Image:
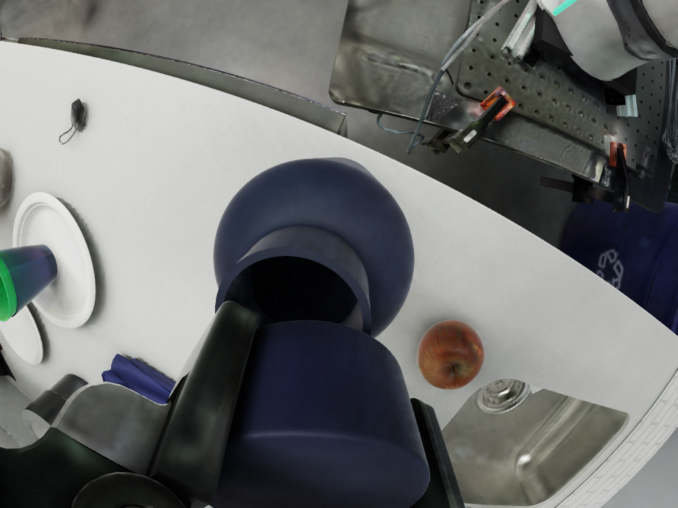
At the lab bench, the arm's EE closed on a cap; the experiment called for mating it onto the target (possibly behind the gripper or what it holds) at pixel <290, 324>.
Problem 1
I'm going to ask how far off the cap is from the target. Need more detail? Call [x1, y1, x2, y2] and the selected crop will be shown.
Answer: [130, 128, 510, 508]
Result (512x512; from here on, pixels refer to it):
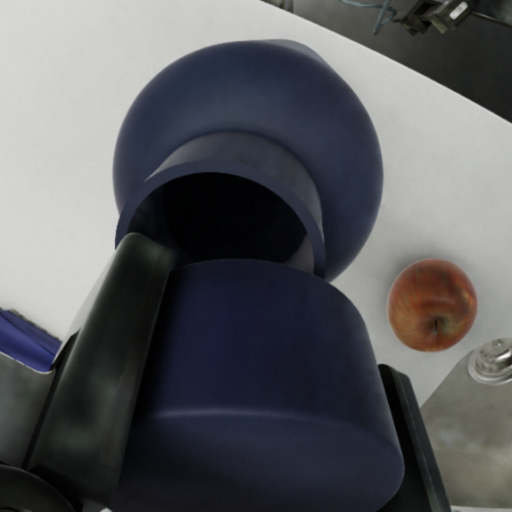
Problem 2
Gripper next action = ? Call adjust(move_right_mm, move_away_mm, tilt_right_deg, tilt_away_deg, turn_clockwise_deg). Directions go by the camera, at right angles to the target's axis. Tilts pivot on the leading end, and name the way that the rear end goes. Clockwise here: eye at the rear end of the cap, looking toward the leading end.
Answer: adjust(-7.8, -12.0, -7, -5, 0)
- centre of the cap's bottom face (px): x=240, y=357
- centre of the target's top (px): x=216, y=264
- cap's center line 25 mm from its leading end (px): x=238, y=492
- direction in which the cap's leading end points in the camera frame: [-0.05, -0.40, 0.91]
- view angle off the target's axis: 31.1 degrees
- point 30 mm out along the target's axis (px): x=172, y=391
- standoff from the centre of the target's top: 7.9 mm
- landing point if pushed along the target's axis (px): x=246, y=329
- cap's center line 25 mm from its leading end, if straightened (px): x=218, y=481
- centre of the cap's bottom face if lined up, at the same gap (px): x=207, y=289
